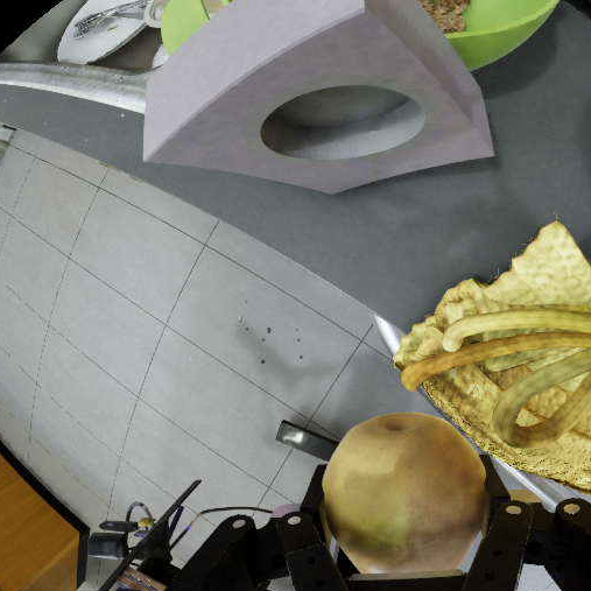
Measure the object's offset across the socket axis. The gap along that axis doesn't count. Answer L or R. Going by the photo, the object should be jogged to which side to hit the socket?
L
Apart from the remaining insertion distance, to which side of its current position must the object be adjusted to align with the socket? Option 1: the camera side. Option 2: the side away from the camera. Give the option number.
2
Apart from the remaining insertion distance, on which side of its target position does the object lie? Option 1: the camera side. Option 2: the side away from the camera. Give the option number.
1
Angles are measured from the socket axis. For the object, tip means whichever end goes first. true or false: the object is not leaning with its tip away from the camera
true
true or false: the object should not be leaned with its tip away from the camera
false
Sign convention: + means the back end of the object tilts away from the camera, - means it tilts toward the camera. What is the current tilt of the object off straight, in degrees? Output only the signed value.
+2
